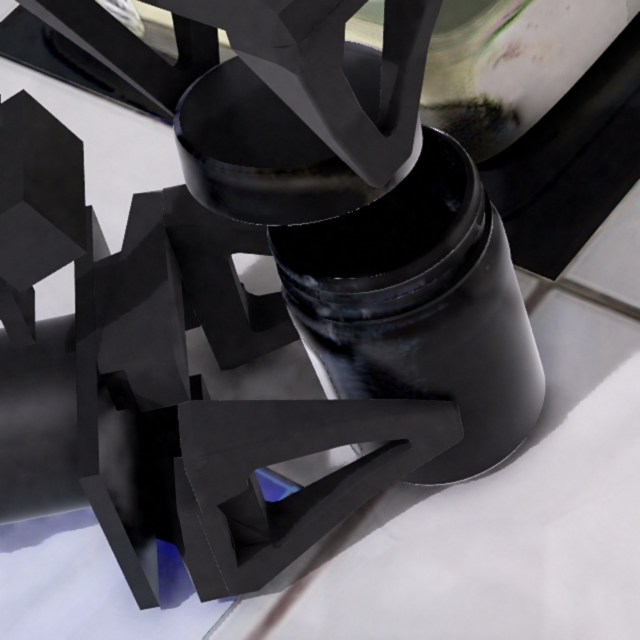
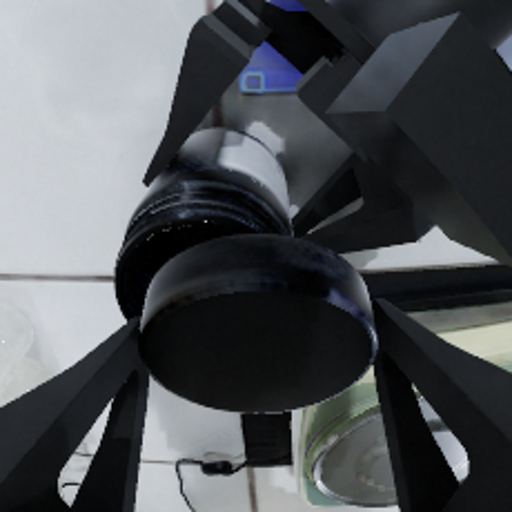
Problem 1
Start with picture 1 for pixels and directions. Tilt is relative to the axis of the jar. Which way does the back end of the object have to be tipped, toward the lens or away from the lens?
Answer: Toward the lens

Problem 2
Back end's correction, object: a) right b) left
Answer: b

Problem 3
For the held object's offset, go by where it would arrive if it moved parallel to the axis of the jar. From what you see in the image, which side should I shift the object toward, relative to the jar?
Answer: The right

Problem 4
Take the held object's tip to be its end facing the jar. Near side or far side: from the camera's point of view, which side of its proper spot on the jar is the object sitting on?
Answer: Far side

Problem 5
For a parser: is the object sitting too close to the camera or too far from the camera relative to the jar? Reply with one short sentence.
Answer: It is too far from the camera.

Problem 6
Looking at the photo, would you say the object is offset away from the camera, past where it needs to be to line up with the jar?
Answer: Yes
